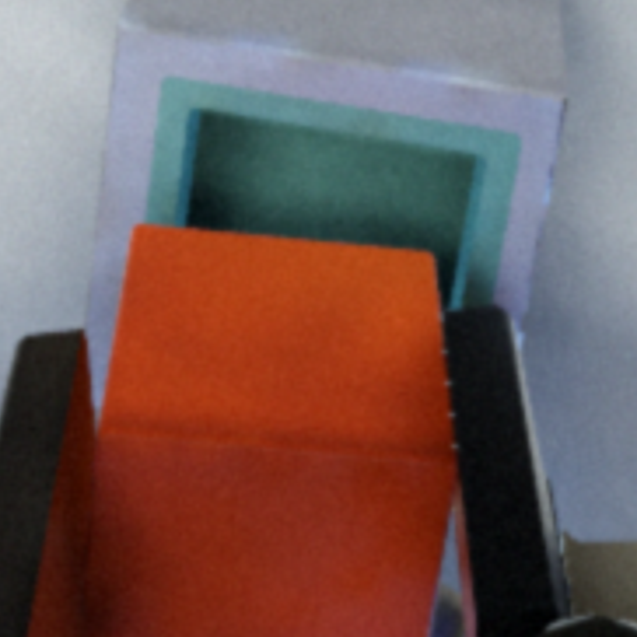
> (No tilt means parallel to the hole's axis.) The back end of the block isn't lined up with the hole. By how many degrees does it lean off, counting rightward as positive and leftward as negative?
+6°

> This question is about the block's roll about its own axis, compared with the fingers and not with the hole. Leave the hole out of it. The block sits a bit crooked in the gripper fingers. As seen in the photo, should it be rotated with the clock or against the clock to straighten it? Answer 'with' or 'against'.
against

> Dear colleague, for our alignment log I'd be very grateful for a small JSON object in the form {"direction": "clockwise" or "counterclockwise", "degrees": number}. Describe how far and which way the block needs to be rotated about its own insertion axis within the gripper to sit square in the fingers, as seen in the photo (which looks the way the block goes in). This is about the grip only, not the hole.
{"direction": "counterclockwise", "degrees": 10}

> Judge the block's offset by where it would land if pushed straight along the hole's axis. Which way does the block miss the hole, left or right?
left

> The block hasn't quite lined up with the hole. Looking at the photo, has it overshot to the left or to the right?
It has overshot to the left.

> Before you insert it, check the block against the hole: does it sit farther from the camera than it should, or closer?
Farther

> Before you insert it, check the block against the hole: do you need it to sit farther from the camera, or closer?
Closer
